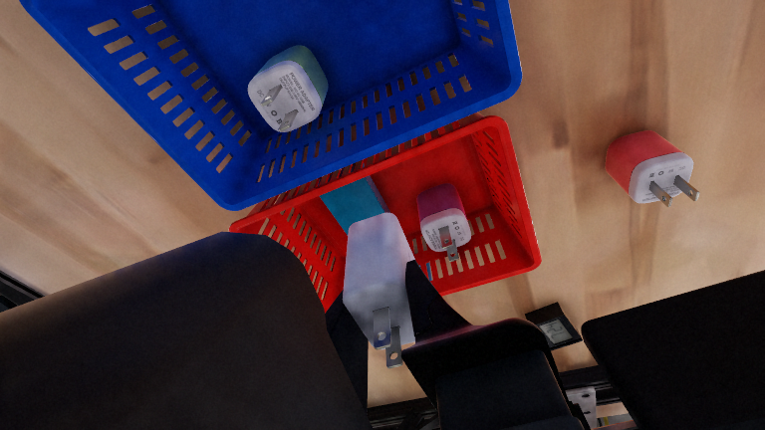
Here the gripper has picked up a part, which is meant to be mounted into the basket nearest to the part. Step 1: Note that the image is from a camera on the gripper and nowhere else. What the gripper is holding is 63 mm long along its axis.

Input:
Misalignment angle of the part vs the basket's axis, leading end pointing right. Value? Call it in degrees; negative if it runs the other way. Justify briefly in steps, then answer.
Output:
Leading end at x=383, y=245
50 mm back along its center line: x=387, y=327
If it were straight, that would be at x=384, y=334
The difference has a component of 3.3 px right
At about 2.53 px/mm, that's 3.3 / 2.53 = 1.3 mm
Its tail end leans asin(1.3 / 50) = 1° that way, so its leading end points left
=> -1

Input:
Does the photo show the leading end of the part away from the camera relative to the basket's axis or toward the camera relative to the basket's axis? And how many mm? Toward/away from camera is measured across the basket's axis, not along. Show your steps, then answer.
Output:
Leading end at x=383, y=245, basket at x=392, y=249
Gap along the axis ≈ 12.6 mm
Pushed straight in, it lands at x=382, y=228
Its miss has a component of 21.2 px toward the camera
Scale that way ≈ 1.29 px/mm
Offset = 21.2 / 1.29 = 16.4 mm
=> toward, 16.4 mm

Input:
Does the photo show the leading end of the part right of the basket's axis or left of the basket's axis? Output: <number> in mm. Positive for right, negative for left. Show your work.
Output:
Leading end at x=383, y=245, basket at x=392, y=249
Gap along the axis ≈ 12.6 mm
Pushed straight in, it lands at x=382, y=228
Its miss has a component of 8.6 px left
Scale that way ≈ 1.8 px/mm
Offset = 8.6 / 1.8 = 4.8 mm
=> -4.8

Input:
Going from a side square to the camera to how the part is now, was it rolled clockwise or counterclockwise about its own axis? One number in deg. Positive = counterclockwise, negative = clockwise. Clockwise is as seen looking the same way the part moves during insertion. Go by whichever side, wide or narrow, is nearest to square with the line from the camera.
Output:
18

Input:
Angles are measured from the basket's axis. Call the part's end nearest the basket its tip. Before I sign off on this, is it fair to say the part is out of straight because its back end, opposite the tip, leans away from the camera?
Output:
No

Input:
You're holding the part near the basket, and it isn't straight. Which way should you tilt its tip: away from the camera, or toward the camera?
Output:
toward

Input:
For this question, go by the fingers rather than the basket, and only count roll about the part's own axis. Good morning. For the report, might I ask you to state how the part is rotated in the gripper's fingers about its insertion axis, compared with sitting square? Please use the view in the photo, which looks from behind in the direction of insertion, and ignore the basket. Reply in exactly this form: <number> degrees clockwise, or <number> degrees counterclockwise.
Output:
5 degrees clockwise

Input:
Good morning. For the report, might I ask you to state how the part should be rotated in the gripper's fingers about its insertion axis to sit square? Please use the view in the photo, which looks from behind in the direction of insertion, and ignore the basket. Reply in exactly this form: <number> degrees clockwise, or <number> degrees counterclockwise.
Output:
5 degrees counterclockwise

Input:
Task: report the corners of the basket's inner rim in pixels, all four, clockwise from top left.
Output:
x=232, y=231, x=496, y=123, x=536, y=265, x=329, y=324

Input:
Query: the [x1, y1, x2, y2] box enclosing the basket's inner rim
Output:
[232, 123, 536, 324]

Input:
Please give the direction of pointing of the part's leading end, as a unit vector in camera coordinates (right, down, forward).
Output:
[-0.03, -0.57, 0.82]

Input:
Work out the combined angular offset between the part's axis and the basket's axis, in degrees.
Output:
6°
